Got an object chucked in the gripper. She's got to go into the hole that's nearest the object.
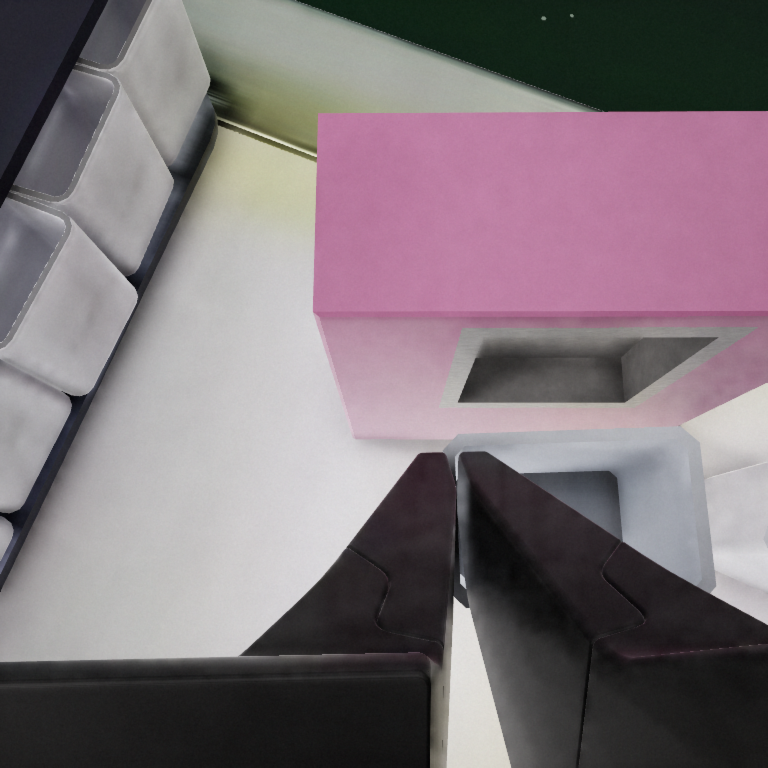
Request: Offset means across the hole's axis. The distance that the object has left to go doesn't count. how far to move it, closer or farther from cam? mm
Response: farther, 9 mm
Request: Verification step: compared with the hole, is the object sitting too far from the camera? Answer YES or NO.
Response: NO
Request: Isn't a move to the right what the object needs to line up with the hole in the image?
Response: Yes
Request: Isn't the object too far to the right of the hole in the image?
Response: No
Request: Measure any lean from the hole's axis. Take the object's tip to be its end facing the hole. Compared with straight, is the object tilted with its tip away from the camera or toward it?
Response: It's tilted with its tip toward the camera.
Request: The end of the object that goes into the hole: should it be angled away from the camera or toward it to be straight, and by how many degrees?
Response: Away from the camera, 2°
